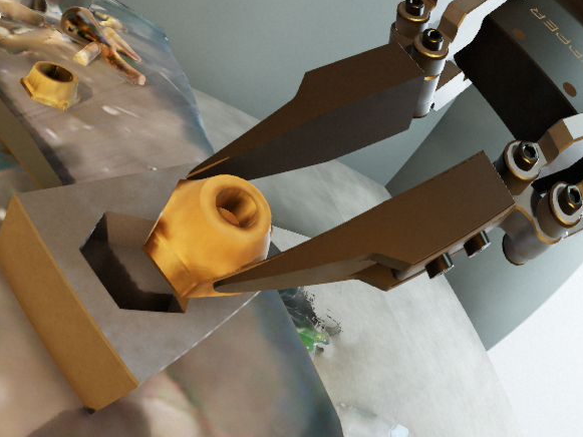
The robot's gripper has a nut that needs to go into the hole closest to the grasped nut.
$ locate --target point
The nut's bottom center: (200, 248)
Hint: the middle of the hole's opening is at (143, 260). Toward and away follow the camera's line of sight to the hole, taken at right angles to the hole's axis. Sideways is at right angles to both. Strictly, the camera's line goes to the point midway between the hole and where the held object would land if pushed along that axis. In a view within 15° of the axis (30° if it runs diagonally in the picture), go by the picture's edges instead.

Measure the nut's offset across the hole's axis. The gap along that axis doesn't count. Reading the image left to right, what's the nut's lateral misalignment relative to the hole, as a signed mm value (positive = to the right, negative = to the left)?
+8.0 mm
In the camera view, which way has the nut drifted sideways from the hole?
To the right
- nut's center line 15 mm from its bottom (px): (229, 215)
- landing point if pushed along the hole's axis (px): (191, 259)
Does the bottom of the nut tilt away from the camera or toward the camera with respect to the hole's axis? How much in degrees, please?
away, 18°
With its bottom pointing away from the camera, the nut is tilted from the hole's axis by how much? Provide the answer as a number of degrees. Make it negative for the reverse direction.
18
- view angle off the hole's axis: 46°
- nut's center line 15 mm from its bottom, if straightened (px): (239, 205)
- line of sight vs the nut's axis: 35°
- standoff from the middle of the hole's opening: 4.2 mm
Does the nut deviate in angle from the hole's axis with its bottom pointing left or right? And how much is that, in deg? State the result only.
right, 2°
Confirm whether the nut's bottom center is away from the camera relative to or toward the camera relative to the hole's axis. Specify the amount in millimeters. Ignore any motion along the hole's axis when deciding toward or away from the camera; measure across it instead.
away, 10.9 mm
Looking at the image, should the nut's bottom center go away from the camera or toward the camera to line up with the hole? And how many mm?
toward, 10.9 mm
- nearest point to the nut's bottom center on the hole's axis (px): (152, 248)
